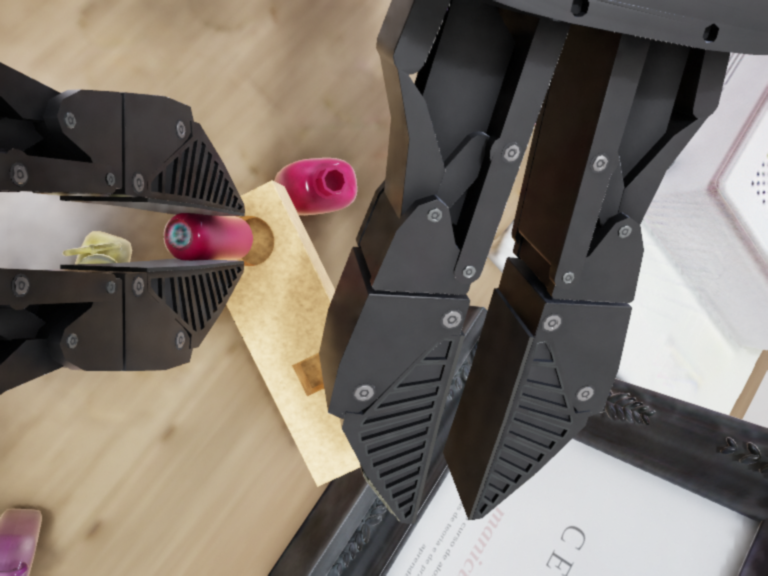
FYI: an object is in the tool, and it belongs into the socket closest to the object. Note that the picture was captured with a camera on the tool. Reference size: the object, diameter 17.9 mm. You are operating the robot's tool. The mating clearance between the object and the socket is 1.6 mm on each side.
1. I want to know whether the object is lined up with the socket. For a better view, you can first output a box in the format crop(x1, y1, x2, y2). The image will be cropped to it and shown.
crop(160, 180, 300, 320)
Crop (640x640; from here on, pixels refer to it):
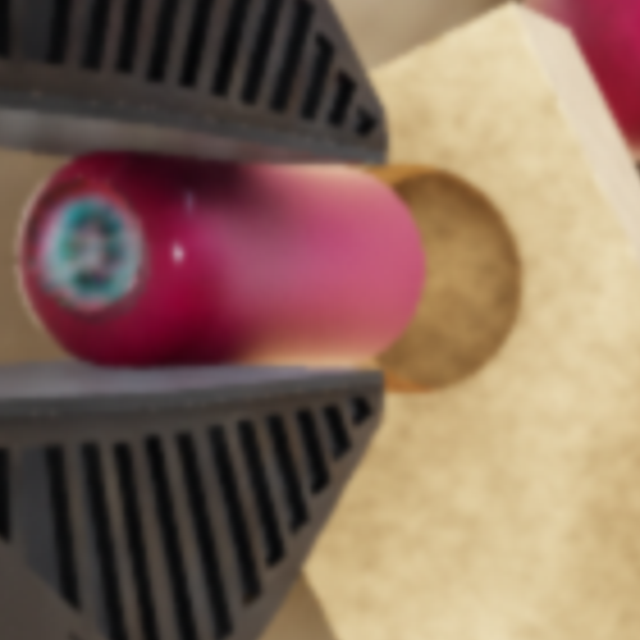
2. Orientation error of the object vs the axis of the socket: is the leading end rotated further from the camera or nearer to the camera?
nearer
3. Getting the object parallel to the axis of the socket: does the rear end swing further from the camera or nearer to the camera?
nearer
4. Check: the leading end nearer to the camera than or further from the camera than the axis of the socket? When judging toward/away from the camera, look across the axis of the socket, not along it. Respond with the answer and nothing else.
further
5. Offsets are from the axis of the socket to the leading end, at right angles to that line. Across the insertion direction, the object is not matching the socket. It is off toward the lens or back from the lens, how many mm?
Back from the lens, 5.0 mm.
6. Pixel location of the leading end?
(337, 266)
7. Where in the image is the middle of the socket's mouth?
(408, 279)
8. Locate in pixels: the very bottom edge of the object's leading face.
(336, 366)
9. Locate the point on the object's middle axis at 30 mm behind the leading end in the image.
(142, 260)
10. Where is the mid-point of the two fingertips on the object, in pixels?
(222, 263)
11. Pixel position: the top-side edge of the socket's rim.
(410, 163)
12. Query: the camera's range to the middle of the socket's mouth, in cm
24.3 cm
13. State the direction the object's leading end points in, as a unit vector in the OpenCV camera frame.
[0.25, -0.07, 0.97]
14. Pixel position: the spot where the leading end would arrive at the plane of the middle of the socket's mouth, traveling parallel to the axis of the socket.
(354, 266)
